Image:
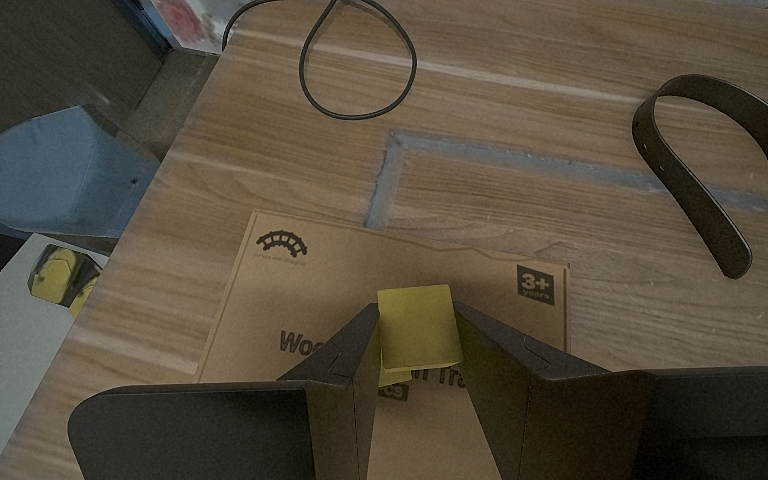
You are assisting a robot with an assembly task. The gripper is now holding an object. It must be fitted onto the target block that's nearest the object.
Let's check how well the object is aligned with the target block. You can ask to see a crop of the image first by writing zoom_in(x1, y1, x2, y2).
zoom_in(270, 240, 490, 460)
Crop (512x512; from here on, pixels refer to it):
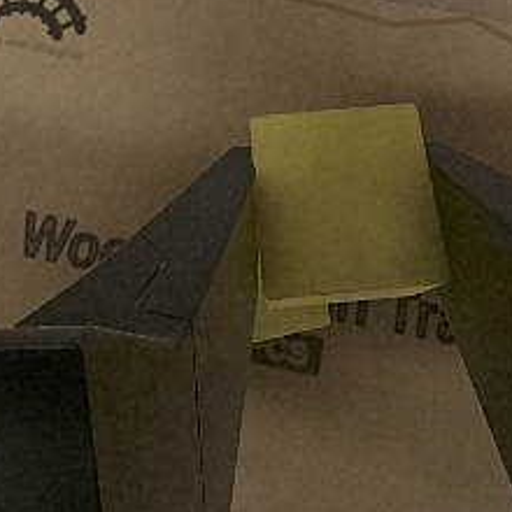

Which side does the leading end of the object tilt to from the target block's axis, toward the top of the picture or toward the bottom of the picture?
down

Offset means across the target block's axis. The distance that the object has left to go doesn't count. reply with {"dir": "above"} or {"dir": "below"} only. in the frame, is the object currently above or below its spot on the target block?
{"dir": "above"}

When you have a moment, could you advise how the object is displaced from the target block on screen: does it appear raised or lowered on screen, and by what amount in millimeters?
Raised, 10 mm

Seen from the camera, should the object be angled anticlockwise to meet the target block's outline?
Yes

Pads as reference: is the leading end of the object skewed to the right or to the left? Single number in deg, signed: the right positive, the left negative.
0
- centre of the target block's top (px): (256, 272)
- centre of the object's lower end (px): (331, 223)
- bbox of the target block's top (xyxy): [183, 194, 332, 355]
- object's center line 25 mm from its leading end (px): (344, 194)
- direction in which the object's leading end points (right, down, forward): [0.02, 0.47, 0.88]
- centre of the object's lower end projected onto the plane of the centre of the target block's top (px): (322, 220)
